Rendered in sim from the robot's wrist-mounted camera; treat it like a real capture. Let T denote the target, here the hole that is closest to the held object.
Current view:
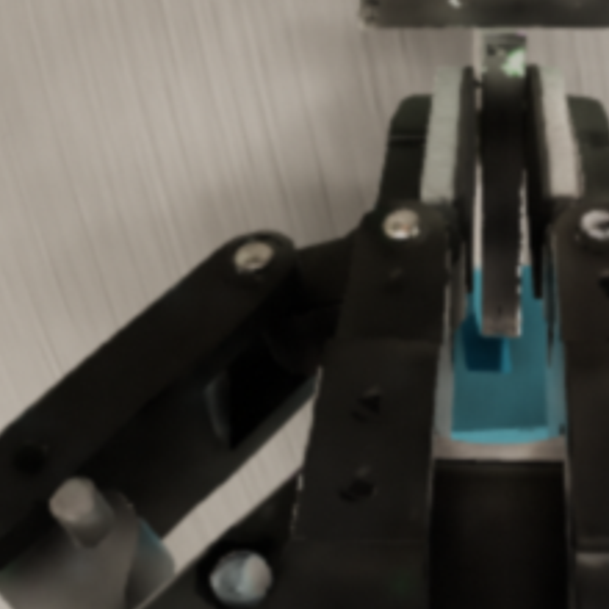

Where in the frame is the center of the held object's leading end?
(496, 321)
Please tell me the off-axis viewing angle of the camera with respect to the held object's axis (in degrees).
61
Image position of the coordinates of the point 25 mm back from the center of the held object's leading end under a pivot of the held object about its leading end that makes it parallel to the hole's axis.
(498, 235)
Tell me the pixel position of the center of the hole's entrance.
(484, 342)
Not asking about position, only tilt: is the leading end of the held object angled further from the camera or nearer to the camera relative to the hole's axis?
Nearer
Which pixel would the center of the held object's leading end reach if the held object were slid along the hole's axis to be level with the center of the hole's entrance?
(495, 343)
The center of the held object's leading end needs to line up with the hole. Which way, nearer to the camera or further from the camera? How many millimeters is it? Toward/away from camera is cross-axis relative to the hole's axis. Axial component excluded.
0.2 mm further
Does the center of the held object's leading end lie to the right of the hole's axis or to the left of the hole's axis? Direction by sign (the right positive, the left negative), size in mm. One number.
2.3
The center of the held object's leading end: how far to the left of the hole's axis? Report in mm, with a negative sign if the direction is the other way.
-2.3
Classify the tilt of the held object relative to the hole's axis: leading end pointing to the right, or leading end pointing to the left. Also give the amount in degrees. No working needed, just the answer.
1° right
